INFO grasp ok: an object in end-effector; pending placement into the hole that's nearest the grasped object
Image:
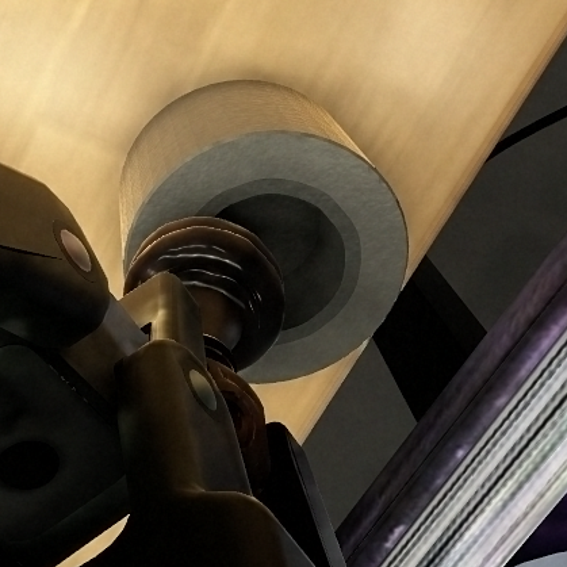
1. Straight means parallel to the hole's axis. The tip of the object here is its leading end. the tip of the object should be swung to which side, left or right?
left
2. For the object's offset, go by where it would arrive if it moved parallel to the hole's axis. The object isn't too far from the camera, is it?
No, it isn't.
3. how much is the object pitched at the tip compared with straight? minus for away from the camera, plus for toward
-5°
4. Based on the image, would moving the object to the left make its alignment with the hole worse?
Yes
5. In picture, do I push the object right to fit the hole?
Yes
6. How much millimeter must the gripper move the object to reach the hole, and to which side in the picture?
12.0 mm to the right
